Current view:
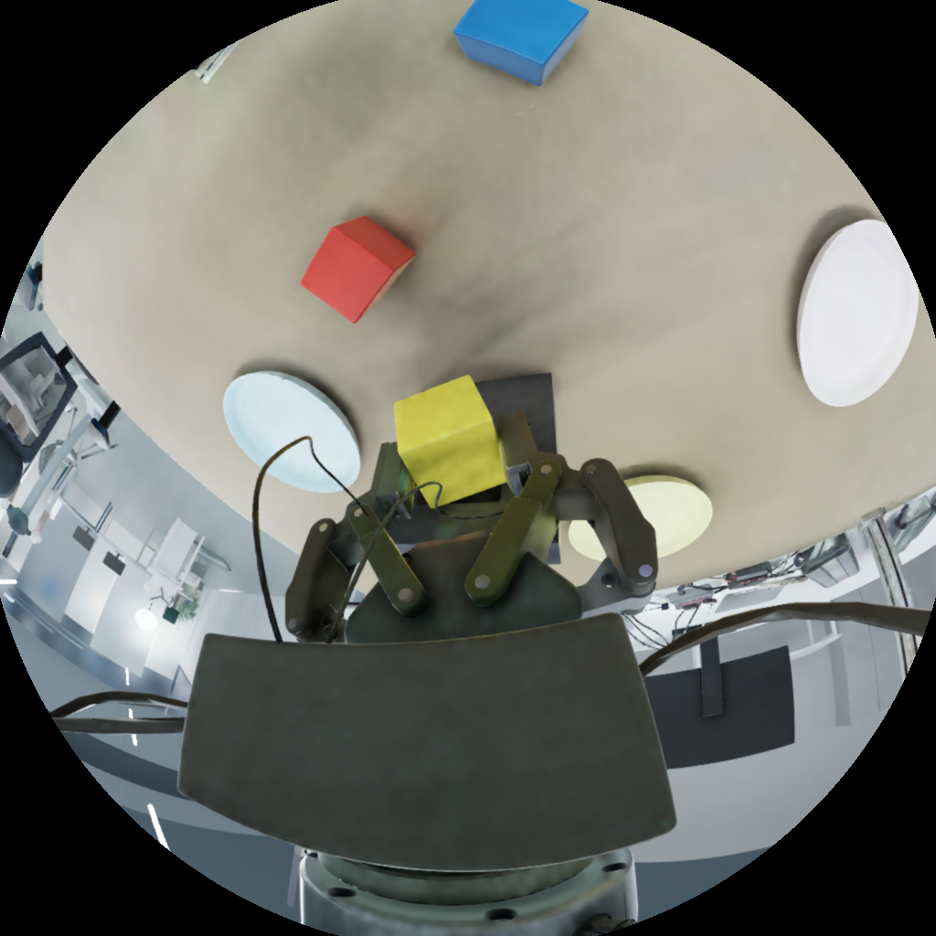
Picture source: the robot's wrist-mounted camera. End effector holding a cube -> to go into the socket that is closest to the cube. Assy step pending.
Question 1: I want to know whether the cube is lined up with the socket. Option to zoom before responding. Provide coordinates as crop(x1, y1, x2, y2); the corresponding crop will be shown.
crop(350, 370, 520, 540)
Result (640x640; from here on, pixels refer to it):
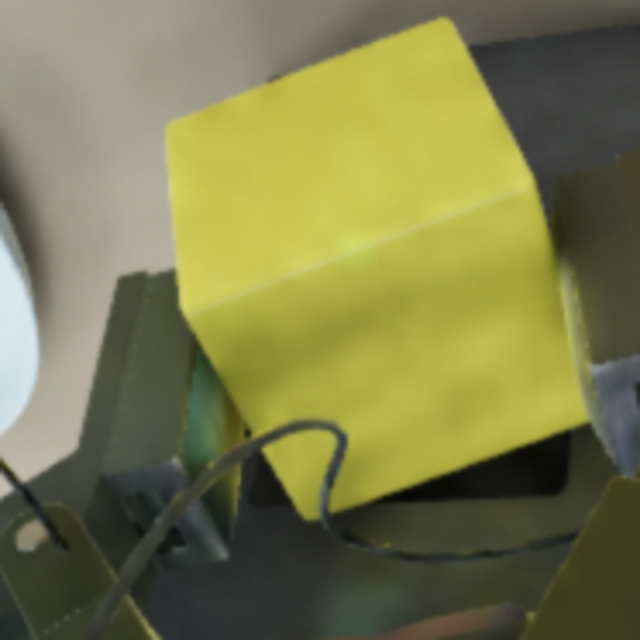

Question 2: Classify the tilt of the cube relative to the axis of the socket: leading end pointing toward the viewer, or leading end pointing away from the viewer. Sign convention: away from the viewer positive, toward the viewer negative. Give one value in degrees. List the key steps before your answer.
If it were straight, the cube would be seen about 46° from end-on
It's seen about 46° from end-on
Its tail end leans 46 - 46 = 0°
Answer: 0

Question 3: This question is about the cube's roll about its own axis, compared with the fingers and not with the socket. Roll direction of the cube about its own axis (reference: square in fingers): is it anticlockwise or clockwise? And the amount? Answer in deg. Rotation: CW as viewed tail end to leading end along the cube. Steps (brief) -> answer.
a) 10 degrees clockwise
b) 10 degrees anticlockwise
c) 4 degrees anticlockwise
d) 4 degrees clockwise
Across its leading end, its midline runs from x=285, y=422 to x=557, y=322
Square in the fingers, that would run from x=284, y=406 to x=562, y=338
So it's rolled about 10° anticlockwise
Answer: b

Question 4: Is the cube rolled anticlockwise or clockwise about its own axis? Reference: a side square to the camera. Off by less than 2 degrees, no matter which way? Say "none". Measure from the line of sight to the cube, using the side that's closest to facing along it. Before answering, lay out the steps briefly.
Across its leading end, its midline runs from x=285, y=422 to x=557, y=322
Square to the camera, that would run from x=287, y=429 to x=554, y=316
So it's rolled about 4° clockwise
Answer: clockwise

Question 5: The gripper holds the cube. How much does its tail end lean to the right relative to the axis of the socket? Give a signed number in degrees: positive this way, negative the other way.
0

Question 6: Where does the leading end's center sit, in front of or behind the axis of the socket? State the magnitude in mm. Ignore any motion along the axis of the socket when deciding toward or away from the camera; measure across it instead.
behind, 0.4 mm

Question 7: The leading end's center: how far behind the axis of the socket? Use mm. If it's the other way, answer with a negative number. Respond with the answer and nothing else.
+0.4

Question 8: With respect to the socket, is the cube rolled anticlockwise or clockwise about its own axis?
anticlockwise
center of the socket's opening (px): x=424, y=375
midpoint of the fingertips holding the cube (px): x=394, y=245
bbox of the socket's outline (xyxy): [244, 252, 590, 508]
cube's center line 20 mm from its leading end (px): x=385, y=288
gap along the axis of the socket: 0.5 mm
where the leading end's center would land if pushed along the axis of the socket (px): x=421, y=374
